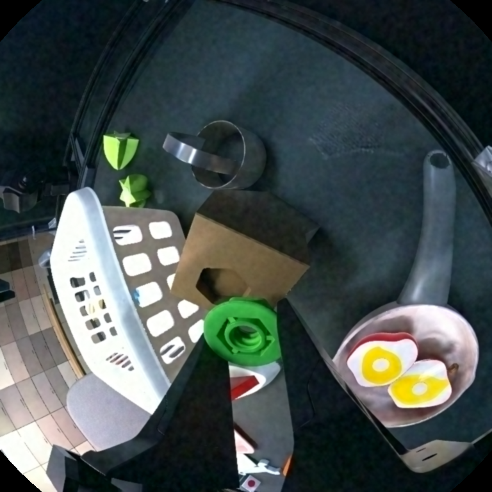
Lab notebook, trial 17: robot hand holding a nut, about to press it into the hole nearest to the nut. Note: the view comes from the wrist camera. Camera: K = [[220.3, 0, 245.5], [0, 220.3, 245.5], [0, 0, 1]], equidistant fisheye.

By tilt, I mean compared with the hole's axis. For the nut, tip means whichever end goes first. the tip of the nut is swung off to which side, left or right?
right

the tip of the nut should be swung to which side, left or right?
left

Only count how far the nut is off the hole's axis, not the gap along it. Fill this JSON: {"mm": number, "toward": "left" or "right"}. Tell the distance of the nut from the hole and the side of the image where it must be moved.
{"mm": 15.8, "toward": "left"}

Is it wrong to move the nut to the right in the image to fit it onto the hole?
Yes

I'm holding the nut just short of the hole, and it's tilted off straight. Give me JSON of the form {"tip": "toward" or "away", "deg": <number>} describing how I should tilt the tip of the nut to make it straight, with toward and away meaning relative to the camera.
{"tip": "toward", "deg": 14}
